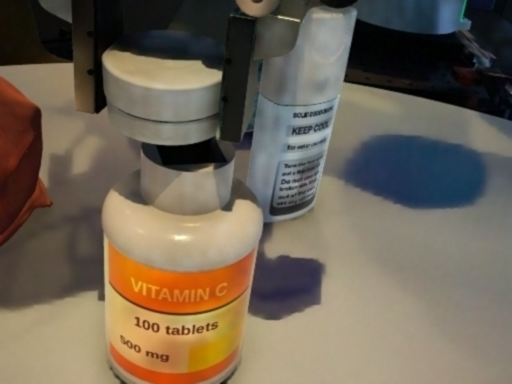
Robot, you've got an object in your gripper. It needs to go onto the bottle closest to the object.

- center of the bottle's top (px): (188, 148)
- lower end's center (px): (169, 111)
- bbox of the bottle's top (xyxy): [141, 126, 235, 172]
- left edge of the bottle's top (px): (140, 144)
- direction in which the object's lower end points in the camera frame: [-0.10, 0.78, 0.61]
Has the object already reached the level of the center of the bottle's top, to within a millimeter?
no
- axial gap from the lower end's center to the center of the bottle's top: 12.9 mm
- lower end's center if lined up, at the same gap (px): (191, 112)
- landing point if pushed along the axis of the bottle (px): (168, 147)
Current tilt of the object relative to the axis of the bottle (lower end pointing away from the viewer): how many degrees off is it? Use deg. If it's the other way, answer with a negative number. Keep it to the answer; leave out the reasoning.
6
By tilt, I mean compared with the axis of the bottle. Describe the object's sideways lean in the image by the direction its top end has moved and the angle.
Left, 2°
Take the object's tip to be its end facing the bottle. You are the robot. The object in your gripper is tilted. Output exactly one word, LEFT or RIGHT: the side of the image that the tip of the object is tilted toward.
RIGHT
